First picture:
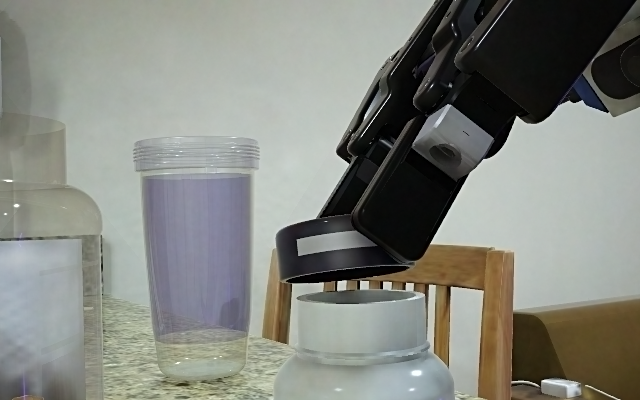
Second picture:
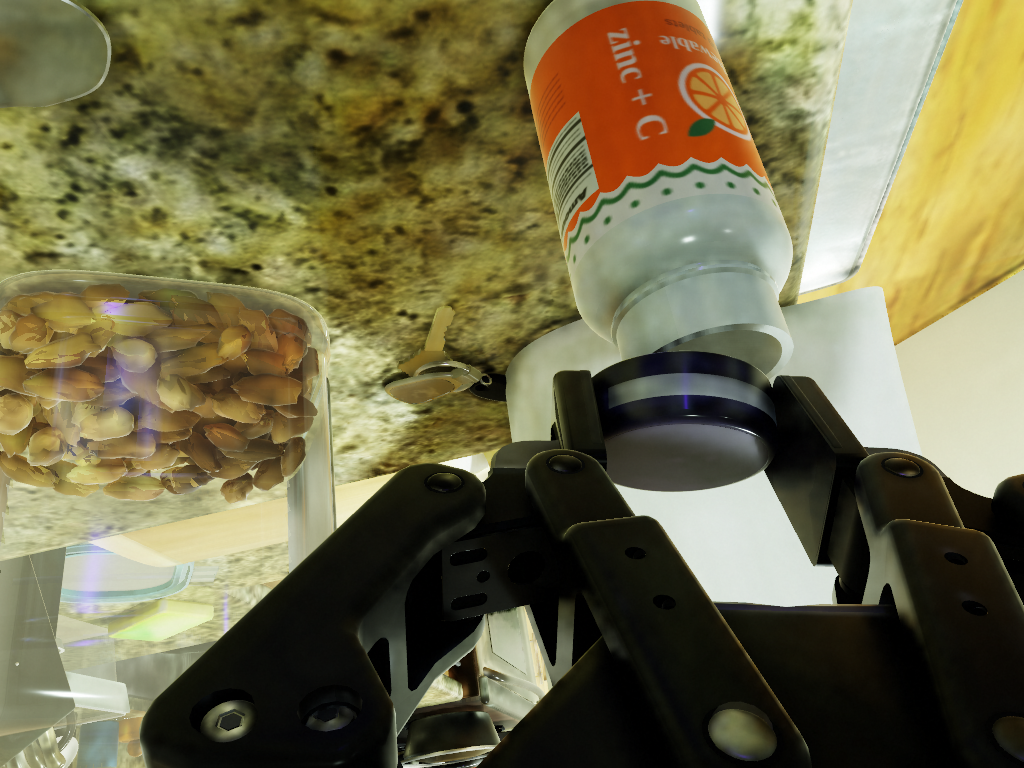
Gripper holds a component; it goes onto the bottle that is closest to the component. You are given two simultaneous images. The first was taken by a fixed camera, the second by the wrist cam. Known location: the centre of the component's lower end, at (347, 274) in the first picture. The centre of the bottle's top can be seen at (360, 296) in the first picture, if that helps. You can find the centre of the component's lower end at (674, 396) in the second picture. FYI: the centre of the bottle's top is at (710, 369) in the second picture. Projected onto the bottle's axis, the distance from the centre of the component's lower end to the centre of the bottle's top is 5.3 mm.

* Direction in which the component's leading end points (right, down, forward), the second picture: [0.04, -0.88, 0.46]
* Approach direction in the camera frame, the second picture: [-0.15, -0.87, 0.47]
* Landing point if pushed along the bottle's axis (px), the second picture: (668, 375)
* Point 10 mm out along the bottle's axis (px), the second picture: (722, 410)
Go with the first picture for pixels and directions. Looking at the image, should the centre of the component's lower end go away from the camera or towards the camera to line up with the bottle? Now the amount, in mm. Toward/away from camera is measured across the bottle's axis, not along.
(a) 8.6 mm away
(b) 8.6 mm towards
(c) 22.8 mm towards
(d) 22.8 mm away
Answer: b
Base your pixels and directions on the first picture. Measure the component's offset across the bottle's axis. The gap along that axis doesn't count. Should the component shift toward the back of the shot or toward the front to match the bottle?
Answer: Toward the front
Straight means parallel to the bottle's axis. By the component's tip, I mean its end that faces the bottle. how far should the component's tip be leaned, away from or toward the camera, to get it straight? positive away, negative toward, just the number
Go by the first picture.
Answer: +9.7°
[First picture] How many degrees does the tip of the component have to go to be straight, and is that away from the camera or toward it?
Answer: 9.7°, away from the camera
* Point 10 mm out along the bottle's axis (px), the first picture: (359, 260)
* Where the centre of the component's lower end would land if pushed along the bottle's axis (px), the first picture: (348, 293)
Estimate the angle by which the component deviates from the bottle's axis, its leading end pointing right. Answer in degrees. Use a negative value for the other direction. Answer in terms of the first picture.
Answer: 4.9
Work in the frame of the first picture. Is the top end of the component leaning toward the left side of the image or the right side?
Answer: Left side
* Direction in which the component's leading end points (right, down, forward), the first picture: [0.11, 0.98, -0.19]
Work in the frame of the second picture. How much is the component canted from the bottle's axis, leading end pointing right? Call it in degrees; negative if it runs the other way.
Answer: 10.5
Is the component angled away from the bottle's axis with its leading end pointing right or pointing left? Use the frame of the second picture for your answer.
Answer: Right
